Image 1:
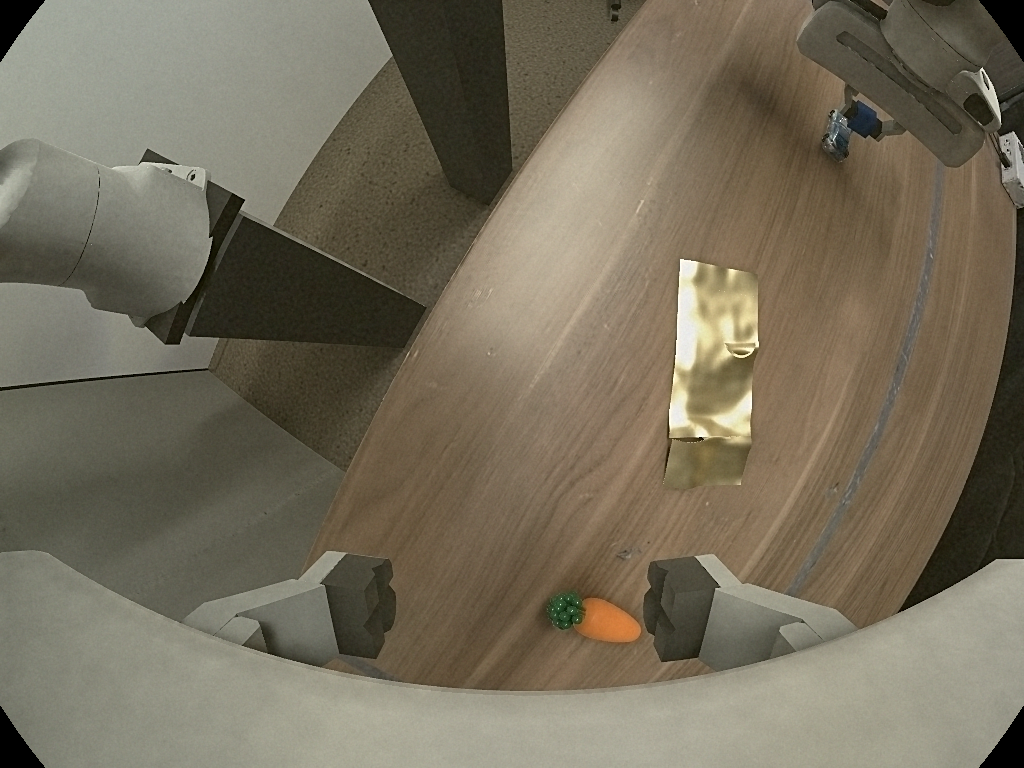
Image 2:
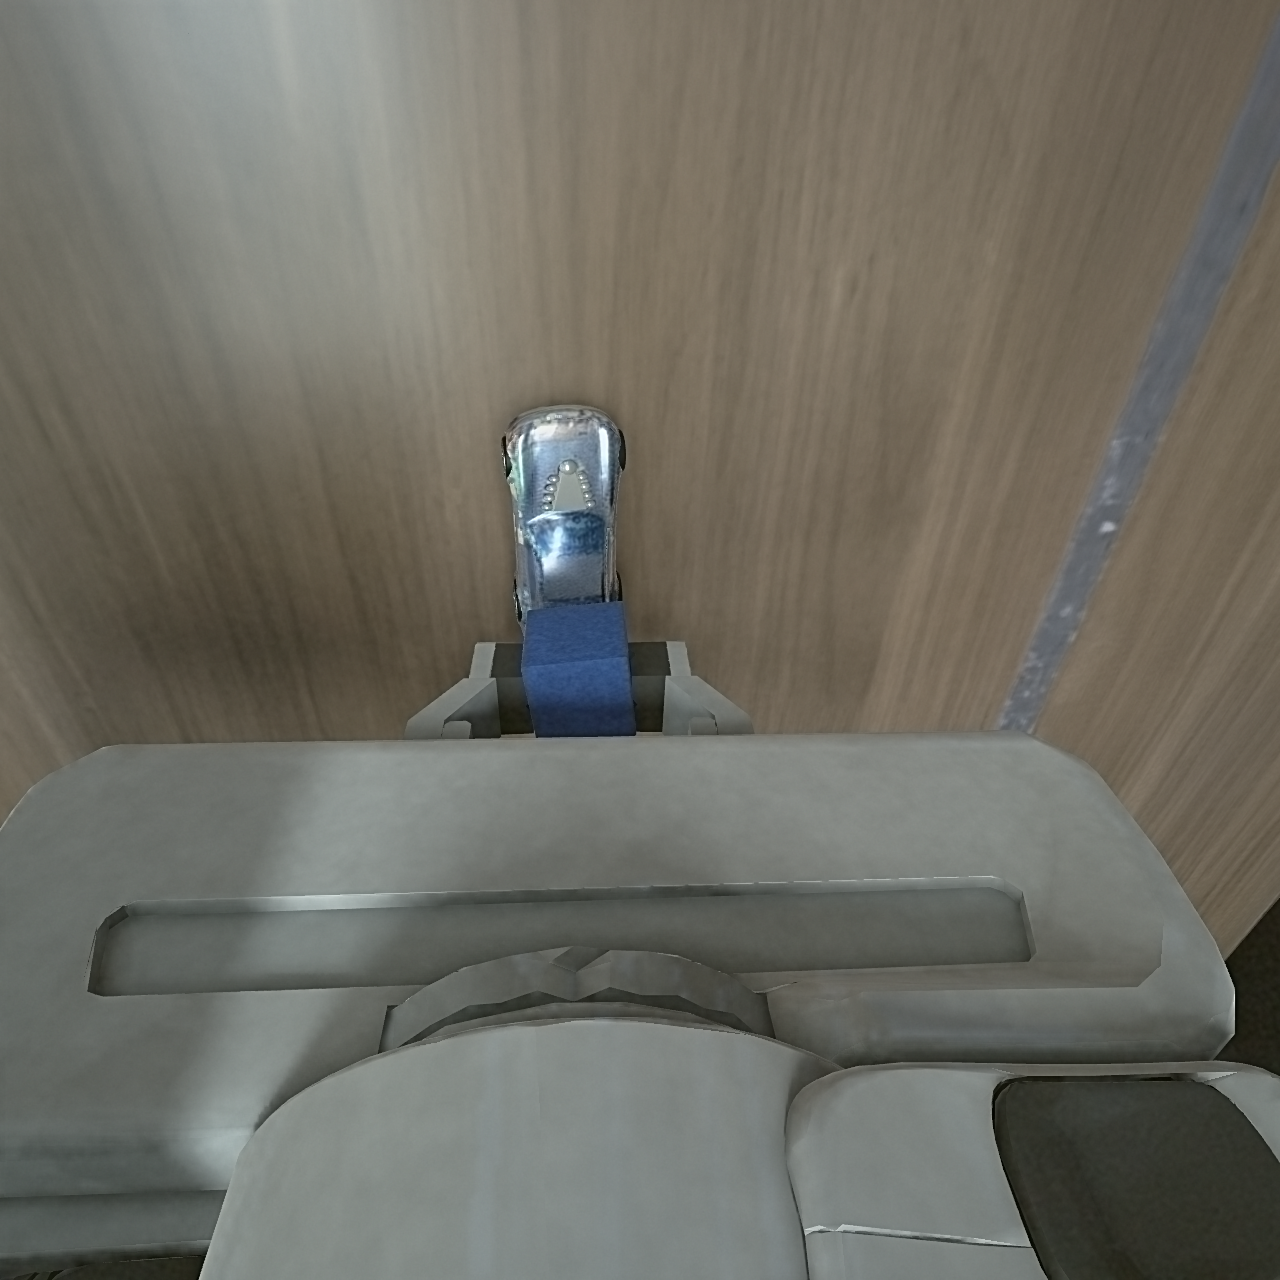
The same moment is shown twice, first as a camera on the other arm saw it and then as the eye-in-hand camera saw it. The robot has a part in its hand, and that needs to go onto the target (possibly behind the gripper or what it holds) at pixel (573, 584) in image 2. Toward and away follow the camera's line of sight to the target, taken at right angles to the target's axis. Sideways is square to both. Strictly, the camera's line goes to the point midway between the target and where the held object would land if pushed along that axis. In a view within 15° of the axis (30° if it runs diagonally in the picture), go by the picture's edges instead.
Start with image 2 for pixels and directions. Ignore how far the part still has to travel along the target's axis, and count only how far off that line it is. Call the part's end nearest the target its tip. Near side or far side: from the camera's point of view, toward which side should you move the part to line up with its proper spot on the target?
Near side
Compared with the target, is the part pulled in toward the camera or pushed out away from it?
Pushed out
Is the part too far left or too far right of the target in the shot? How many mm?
Left, 2 mm
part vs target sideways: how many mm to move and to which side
2 mm, right
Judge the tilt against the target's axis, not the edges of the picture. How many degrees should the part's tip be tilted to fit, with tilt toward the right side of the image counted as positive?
-9°
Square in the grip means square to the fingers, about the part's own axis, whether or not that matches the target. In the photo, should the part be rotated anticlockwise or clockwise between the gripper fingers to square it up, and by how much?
It should be rotated 7° clockwise between the fingers.
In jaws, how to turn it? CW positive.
+7°
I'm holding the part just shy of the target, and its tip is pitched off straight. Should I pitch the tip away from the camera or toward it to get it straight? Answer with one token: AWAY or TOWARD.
TOWARD
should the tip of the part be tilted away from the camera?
no
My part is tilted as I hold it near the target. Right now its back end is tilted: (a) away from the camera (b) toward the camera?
b
